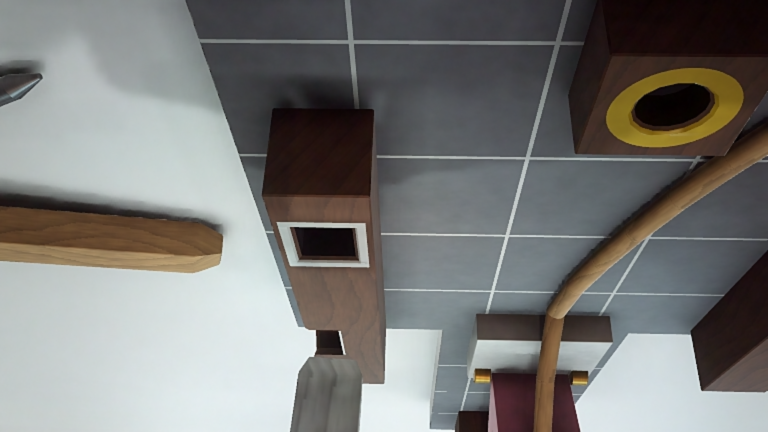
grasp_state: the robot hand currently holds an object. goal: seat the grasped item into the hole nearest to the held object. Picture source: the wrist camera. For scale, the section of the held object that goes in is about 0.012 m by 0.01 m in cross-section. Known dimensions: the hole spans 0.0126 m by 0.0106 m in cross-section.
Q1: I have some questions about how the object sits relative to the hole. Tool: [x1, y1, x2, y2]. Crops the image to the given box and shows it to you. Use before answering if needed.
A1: [170, 102, 500, 432]
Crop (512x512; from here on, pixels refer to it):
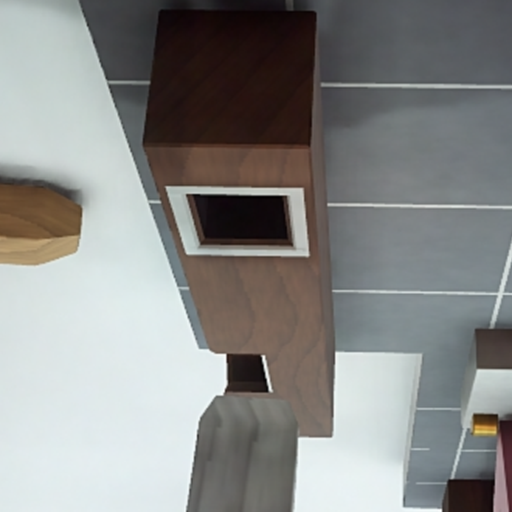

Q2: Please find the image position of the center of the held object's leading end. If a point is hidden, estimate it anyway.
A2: (252,419)

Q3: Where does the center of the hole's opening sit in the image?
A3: (241,223)

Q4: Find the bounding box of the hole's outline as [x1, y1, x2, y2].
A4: [186, 196, 291, 248]

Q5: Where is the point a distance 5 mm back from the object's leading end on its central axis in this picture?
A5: (248,463)

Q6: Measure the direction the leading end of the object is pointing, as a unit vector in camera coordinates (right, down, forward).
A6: [0.05, -0.76, 0.64]

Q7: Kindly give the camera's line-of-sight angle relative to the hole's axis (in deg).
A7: 63

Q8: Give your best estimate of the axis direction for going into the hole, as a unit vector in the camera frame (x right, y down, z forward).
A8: [0.03, -0.87, 0.49]

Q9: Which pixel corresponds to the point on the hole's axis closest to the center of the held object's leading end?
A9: (225,431)

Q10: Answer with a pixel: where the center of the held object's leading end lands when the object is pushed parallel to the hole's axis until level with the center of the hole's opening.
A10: (266,206)

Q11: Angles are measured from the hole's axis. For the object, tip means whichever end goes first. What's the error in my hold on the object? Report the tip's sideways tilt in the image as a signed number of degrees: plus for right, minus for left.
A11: 2°

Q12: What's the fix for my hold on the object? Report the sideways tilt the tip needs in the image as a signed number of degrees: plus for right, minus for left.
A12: -2°

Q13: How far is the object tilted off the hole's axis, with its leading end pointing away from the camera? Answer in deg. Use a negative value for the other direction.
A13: 11

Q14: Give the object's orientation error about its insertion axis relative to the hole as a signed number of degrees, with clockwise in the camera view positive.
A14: 3°

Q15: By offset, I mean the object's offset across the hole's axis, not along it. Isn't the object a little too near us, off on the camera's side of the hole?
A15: Yes
